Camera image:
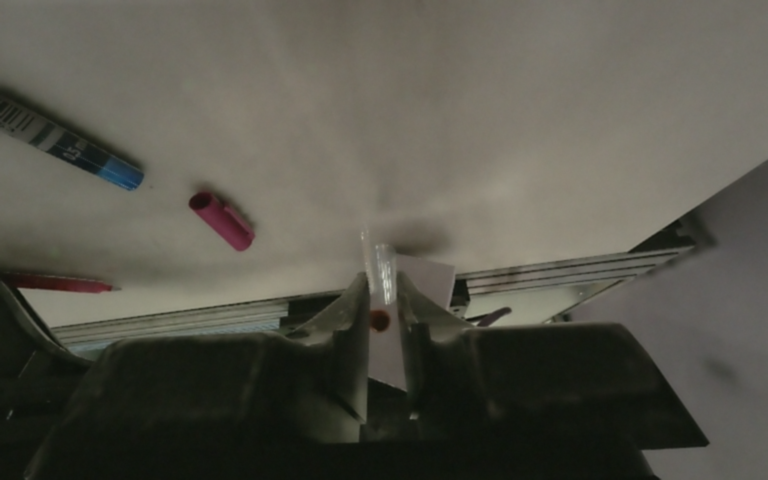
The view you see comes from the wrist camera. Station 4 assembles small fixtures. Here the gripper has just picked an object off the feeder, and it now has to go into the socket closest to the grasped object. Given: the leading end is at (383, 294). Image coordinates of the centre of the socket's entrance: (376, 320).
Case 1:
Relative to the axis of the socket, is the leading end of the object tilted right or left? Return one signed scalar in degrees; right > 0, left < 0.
-9
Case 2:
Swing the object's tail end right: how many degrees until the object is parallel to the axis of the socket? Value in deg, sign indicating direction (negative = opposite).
-9
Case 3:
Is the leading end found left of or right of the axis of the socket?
Right
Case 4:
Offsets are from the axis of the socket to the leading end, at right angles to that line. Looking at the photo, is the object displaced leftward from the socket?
No
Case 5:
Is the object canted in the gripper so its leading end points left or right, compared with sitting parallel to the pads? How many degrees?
1 degree left
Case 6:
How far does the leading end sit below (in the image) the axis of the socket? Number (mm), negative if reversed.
-8.0
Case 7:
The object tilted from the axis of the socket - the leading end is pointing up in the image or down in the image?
Down
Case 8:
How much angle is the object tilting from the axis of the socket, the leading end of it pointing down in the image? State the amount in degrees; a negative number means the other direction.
16
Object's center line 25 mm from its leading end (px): (380, 266)
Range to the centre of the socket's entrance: 18.0 cm
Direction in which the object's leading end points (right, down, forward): [0.05, 0.68, 0.73]
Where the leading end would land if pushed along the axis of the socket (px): (394, 307)
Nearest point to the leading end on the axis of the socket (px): (362, 309)
